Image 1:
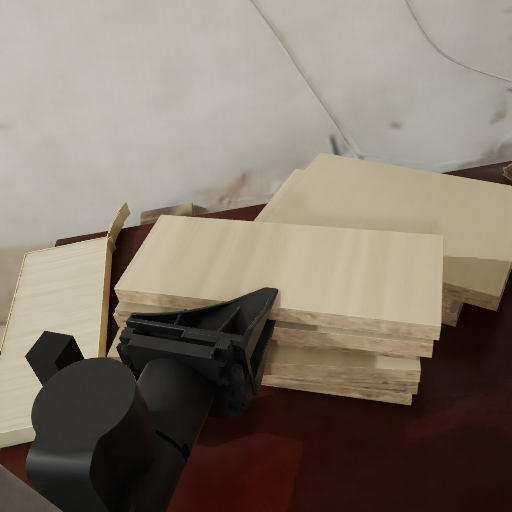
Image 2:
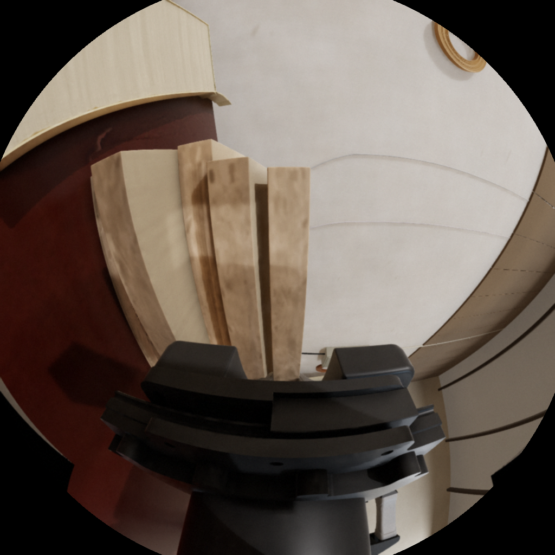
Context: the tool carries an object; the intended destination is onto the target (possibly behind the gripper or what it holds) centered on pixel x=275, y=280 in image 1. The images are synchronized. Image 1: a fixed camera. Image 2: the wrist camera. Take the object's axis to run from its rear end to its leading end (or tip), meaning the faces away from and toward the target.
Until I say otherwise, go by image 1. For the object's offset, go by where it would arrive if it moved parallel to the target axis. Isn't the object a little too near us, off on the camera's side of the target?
No
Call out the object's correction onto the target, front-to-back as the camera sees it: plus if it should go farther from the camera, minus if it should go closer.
-2 mm
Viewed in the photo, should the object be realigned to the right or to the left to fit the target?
Left
